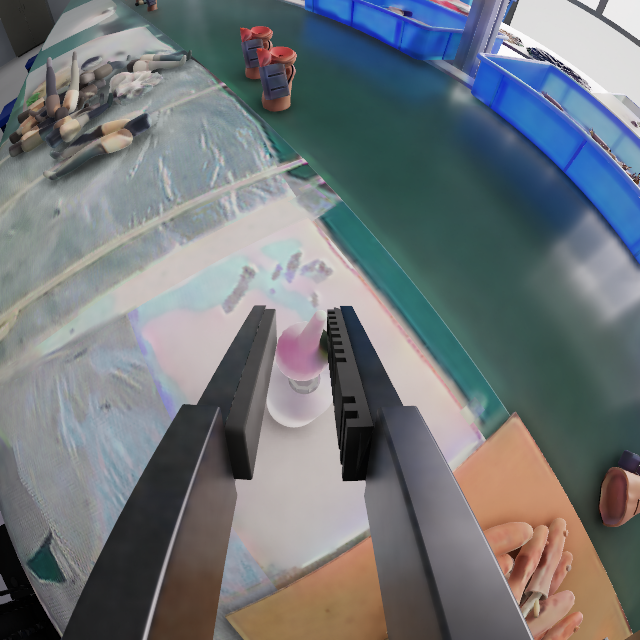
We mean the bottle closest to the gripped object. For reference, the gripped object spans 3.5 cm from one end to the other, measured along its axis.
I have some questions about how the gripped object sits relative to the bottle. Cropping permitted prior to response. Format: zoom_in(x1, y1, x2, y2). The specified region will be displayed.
zoom_in(230, 300, 390, 460)
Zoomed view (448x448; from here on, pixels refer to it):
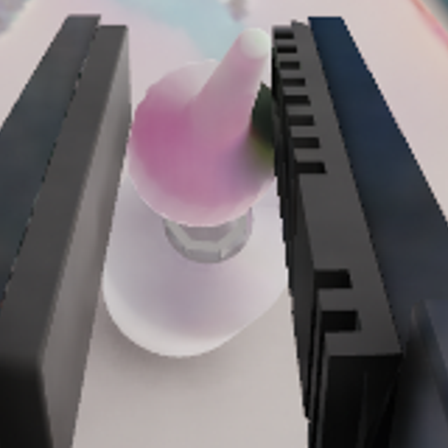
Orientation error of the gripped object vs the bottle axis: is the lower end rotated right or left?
left
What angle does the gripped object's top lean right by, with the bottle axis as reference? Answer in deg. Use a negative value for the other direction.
6
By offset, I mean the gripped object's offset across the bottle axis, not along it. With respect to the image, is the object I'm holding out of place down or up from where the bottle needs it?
down
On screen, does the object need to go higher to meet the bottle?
Yes
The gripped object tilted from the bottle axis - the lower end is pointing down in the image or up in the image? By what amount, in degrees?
up, 2°
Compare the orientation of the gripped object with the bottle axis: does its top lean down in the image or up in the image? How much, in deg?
down, 2°
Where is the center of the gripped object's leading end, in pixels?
x=198, y=156
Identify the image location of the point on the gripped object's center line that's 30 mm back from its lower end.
x=239, y=62
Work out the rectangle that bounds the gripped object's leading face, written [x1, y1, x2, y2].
[125, 86, 270, 229]
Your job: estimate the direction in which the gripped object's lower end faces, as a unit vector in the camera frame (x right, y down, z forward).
[-0.17, 0.36, 0.92]
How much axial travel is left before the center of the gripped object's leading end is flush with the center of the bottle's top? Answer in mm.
Hard to tell when looking along the axis: roughly 25 to 40 mm. A side view would settle it.
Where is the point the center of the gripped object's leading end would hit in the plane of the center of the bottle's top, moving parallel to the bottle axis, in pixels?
x=198, y=227
